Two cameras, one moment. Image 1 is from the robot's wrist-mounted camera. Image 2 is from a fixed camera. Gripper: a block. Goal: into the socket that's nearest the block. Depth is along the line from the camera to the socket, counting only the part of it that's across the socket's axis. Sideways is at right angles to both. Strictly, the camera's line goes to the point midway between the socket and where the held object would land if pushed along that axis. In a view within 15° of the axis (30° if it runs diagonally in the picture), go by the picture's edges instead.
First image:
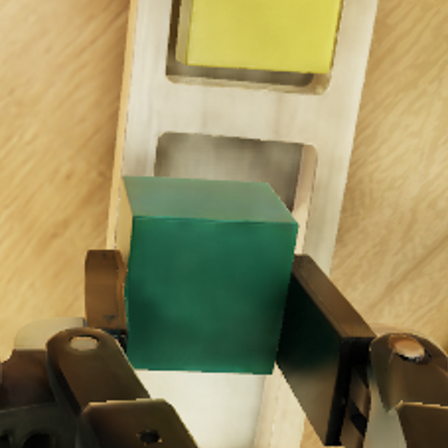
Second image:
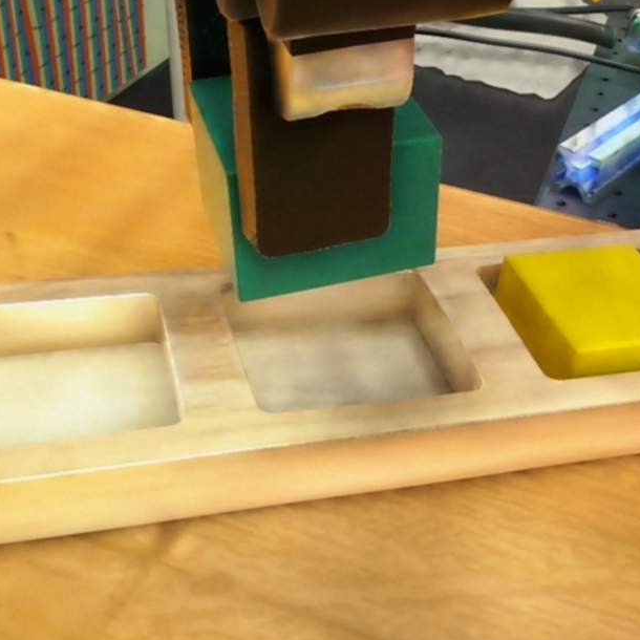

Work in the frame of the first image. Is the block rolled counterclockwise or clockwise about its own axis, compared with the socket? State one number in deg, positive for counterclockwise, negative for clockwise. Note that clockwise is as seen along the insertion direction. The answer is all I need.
1
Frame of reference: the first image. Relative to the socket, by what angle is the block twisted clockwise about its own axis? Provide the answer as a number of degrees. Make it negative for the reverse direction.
-1
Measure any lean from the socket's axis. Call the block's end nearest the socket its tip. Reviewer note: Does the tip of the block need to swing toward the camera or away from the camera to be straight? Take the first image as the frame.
The tip needs to swing 6° away from the camera.
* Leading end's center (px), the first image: [186, 249]
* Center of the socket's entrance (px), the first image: [227, 219]
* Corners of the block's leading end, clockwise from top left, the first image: [121, 174], [269, 181], [246, 319], [109, 313]
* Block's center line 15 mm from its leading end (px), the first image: [198, 280]
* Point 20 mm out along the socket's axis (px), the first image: [245, 244]
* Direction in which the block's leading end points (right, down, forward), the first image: [-0.03, -0.38, 0.92]
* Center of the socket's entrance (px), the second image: [346, 335]
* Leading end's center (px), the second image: [314, 233]
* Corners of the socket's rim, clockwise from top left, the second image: [217, 287], [418, 270], [489, 389], [259, 416]
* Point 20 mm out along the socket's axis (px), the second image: [356, 236]
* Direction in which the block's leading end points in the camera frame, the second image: [0.02, 0.72, 0.70]
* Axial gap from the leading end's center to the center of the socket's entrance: 14.3 mm
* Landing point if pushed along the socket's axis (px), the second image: [310, 302]
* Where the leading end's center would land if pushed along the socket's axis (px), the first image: [178, 231]
